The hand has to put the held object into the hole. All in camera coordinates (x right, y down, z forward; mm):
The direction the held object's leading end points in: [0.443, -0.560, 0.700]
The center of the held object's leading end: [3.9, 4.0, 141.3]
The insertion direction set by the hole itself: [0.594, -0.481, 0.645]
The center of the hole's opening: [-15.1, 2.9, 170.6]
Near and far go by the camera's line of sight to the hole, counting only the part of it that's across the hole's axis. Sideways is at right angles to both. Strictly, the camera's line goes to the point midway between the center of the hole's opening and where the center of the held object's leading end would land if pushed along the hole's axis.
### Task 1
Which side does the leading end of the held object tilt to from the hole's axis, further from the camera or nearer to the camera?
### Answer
Further
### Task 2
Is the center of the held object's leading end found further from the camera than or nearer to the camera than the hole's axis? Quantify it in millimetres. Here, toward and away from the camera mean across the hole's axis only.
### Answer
31.5 mm nearer
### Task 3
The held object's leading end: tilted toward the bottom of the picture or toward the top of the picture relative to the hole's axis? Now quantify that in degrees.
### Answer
9° up
